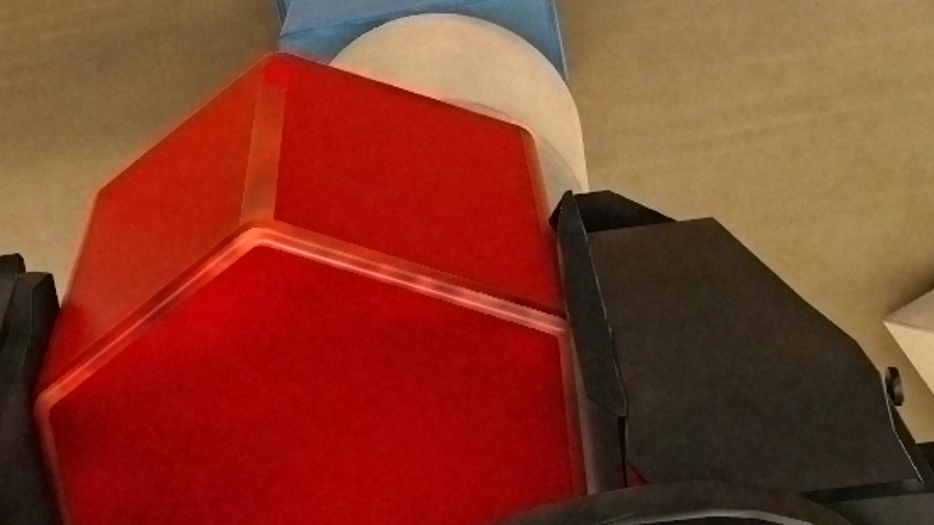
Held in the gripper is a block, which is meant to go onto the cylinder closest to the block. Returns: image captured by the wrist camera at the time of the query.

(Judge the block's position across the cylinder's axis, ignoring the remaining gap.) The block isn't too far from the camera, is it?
No, it isn't.

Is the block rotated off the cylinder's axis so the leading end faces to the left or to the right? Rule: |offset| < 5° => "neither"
neither

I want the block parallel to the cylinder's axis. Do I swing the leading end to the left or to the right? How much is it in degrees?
3° right
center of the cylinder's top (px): [433, 250]
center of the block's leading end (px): [326, 275]
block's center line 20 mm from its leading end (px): [320, 376]
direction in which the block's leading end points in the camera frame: [0.09, -0.38, 0.92]
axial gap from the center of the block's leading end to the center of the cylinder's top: 12 mm
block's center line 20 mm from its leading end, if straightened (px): [306, 375]
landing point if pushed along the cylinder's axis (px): [335, 226]
